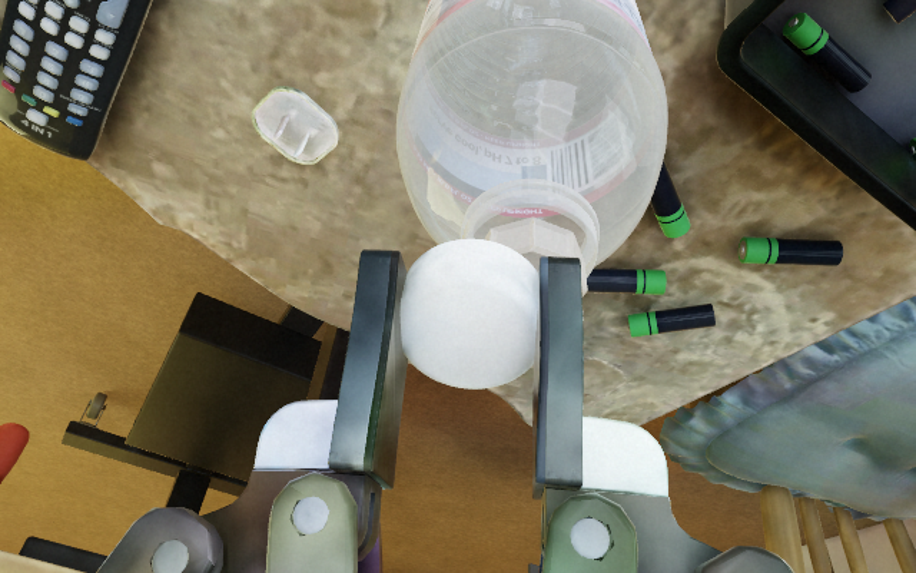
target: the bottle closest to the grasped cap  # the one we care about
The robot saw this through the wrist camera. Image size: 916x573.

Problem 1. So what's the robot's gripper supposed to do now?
Swing the grasped cap's back end 11° to the far side, pivoting on its leading end. Shift the grasped cap 10.2 mm right. Then slide it straight on.
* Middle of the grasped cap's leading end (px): [473, 300]
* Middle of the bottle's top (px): [528, 287]
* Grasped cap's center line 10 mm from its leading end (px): [469, 334]
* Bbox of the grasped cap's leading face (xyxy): [402, 238, 546, 356]
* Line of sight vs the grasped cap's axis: 36°
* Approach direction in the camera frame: [0.07, -0.71, 0.70]
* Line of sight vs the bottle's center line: 46°
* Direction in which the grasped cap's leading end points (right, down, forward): [0.09, -0.56, 0.82]
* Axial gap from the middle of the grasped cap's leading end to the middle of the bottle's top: 3.1 mm
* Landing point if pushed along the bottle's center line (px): [474, 288]
